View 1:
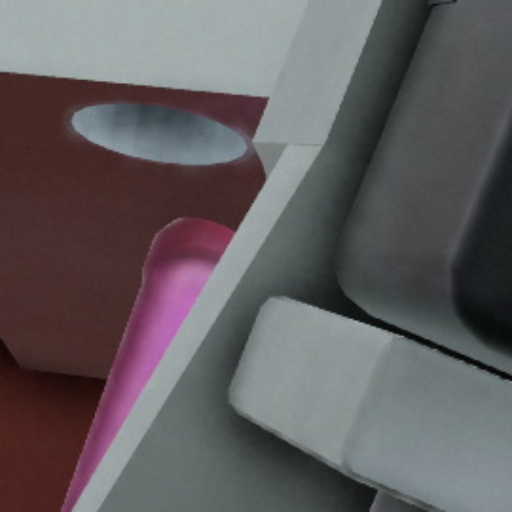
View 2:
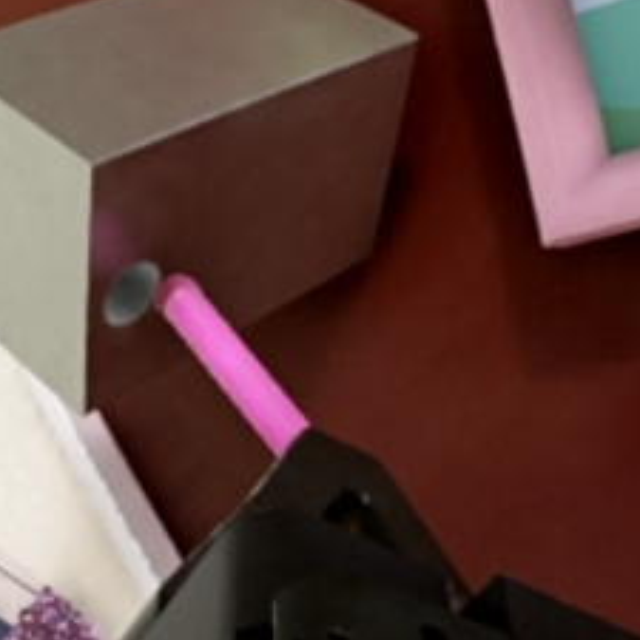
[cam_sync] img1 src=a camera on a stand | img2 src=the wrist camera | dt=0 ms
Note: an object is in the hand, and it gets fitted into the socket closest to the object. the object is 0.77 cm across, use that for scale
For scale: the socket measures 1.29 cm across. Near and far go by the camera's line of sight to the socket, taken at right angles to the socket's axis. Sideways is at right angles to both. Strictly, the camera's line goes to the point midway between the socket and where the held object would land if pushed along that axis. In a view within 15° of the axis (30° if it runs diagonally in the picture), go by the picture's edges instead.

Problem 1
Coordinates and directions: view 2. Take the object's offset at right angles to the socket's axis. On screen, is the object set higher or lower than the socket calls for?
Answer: higher

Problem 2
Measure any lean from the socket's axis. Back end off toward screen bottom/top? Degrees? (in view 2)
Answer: Toward screen bottom, 12°

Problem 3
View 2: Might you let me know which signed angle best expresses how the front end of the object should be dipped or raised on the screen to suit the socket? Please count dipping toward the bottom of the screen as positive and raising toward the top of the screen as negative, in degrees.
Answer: +12°
